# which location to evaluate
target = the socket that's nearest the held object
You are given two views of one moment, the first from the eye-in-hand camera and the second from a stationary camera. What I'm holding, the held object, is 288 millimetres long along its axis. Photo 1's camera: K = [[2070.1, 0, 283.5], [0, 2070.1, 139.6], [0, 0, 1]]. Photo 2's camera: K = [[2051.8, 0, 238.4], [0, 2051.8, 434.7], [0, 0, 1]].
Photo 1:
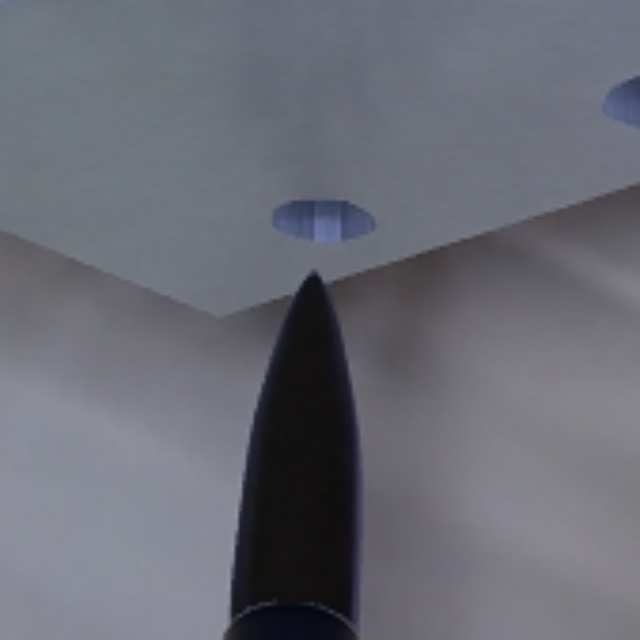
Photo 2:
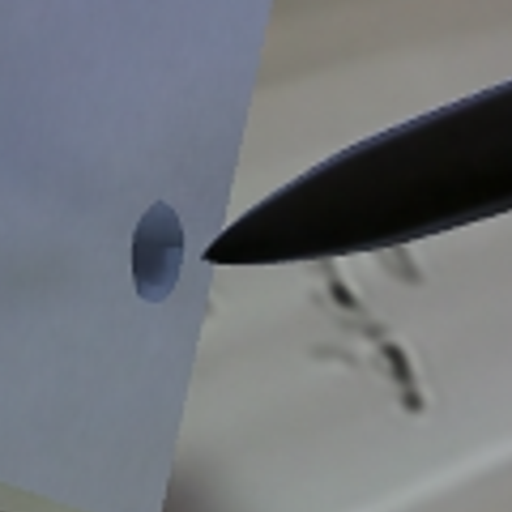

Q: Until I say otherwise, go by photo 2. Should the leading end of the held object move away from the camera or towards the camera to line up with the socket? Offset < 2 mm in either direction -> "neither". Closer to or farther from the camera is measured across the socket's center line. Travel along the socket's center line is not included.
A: neither
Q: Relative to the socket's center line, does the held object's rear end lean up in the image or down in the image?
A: up
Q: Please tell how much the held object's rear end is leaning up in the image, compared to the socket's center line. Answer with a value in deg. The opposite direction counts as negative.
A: 20
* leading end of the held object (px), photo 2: [203, 257]
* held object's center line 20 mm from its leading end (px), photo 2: [394, 187]
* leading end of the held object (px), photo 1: [314, 272]
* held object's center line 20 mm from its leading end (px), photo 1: [302, 466]
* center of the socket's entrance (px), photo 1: [322, 220]
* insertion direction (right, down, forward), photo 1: [0.05, -0.90, 0.44]
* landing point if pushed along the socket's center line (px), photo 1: [317, 219]
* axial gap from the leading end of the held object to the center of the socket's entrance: 5 mm
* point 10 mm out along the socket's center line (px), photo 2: [263, 263]
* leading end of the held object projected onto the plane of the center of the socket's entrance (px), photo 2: [154, 253]
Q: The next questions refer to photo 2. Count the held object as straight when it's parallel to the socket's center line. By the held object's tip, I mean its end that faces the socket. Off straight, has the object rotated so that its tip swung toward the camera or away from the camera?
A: Away from the camera
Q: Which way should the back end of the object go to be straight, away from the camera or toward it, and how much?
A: Away from the camera, 13 degrees.
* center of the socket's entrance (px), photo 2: [157, 252]
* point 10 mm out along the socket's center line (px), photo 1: [316, 337]
